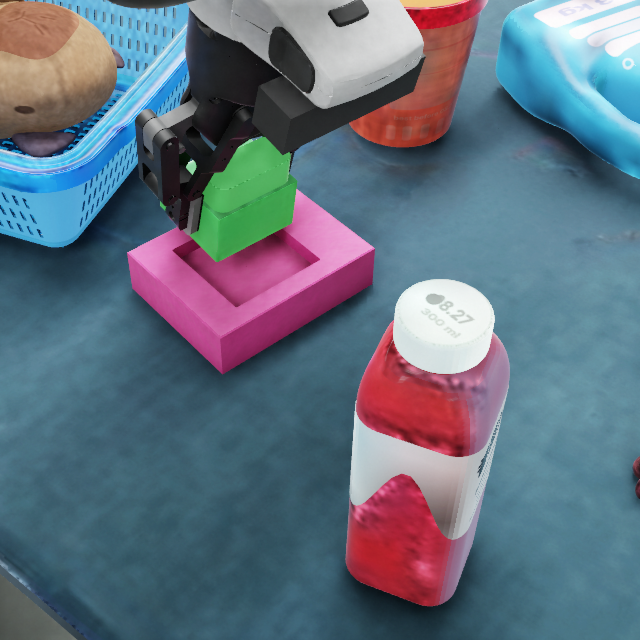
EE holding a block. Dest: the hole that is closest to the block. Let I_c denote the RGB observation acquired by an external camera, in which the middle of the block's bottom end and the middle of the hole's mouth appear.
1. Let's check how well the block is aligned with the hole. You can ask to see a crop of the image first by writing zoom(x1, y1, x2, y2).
zoom(90, 90, 370, 370)
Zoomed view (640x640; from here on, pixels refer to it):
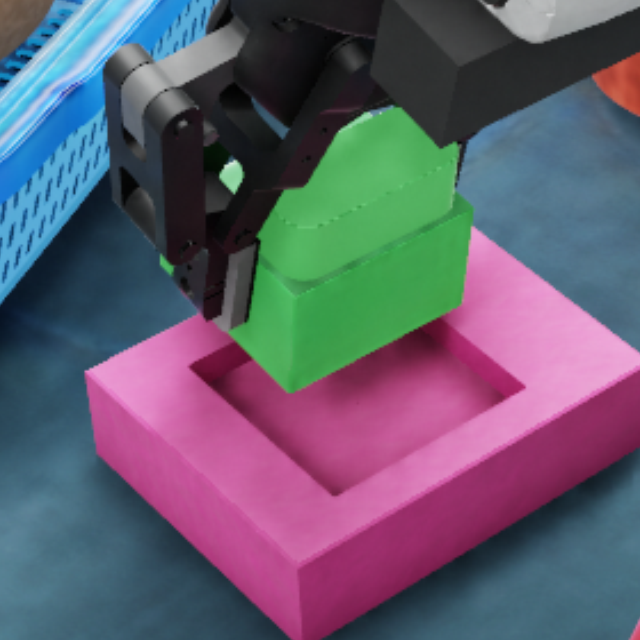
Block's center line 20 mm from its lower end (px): (314, 232)
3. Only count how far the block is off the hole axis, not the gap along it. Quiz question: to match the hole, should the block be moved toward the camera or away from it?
Toward it
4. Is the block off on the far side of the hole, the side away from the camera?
Yes
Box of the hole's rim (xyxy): [186, 267, 527, 497]
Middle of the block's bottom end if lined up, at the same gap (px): (355, 357)
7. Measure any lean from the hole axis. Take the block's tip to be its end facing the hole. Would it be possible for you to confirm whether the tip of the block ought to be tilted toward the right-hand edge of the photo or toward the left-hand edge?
It ought to be tilted toward the right-hand edge.
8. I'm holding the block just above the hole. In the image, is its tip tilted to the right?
No
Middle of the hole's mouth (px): (356, 376)
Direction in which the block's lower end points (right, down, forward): [-0.11, 0.64, 0.76]
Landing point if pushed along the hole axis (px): (312, 302)
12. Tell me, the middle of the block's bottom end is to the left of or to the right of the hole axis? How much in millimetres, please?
11.3 mm left
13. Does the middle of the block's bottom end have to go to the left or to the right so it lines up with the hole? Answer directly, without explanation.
Right
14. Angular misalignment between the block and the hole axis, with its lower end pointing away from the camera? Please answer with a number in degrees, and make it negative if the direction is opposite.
5
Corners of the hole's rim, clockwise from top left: (186, 366), (376, 267), (527, 387), (334, 497)
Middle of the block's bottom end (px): (311, 283)
